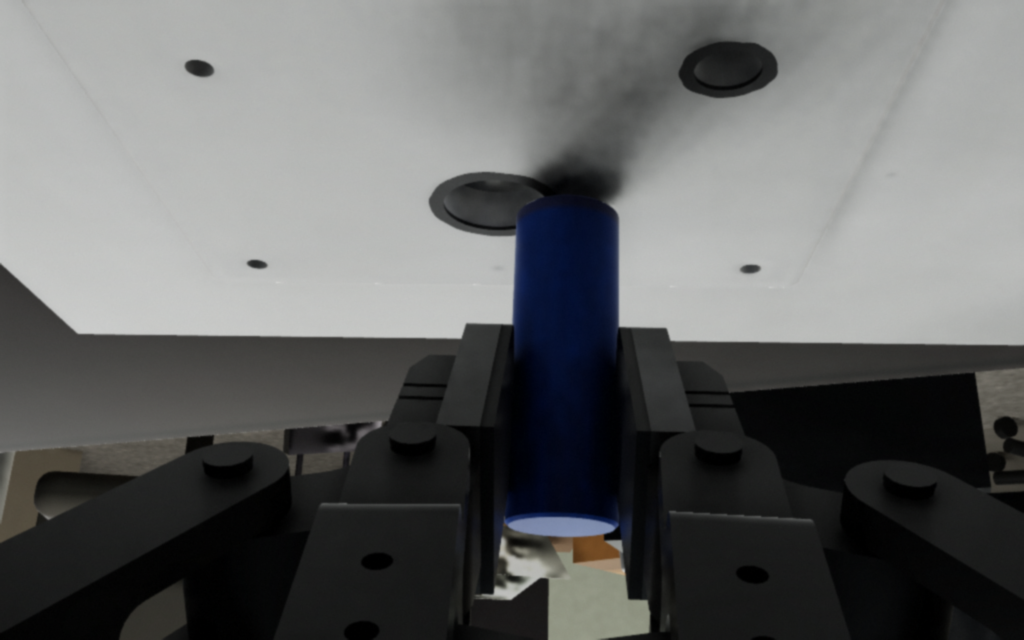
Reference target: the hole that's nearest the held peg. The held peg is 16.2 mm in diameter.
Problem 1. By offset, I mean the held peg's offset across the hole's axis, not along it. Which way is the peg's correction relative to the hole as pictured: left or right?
Left
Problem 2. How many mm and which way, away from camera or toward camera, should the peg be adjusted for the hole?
4.0 mm away from the camera.
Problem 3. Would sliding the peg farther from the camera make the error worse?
No
